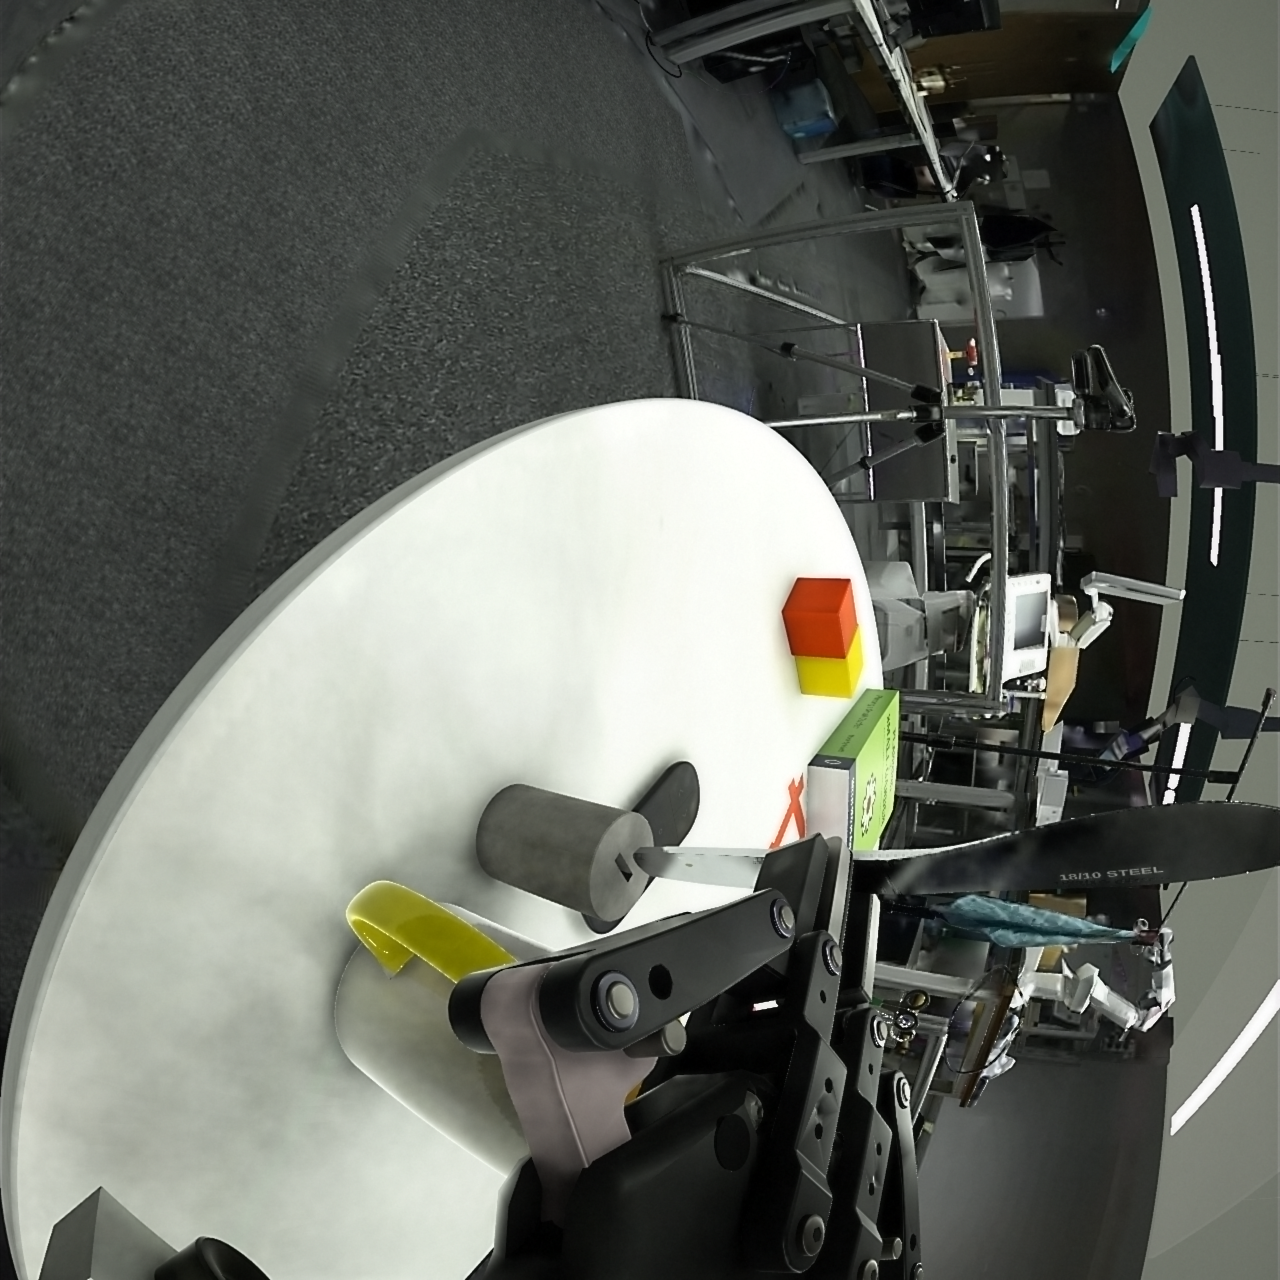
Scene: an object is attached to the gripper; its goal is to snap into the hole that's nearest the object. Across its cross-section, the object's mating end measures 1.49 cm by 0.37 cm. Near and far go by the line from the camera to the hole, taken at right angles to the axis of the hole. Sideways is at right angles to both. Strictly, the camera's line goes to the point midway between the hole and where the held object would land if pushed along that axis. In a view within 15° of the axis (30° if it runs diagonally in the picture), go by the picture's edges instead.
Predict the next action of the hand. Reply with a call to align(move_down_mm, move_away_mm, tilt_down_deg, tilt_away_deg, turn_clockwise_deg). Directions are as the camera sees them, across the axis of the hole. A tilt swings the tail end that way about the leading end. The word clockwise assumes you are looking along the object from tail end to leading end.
align(4.1, -3.7, 6, 28, -9)

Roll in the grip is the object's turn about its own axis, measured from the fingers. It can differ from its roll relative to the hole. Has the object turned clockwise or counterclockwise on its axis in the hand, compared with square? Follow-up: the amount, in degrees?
Counterclockwise, 0.4 degrees
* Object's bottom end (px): [639, 861]
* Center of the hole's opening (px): [623, 867]
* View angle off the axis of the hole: 59.5 degrees
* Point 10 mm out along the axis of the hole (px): [646, 874]
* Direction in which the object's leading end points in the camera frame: [-0.54, 0.24, 0.81]
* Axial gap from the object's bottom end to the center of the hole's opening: 3.7 mm
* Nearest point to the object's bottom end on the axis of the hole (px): [632, 870]
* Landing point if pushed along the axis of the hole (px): [631, 859]
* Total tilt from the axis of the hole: 29.0 degrees
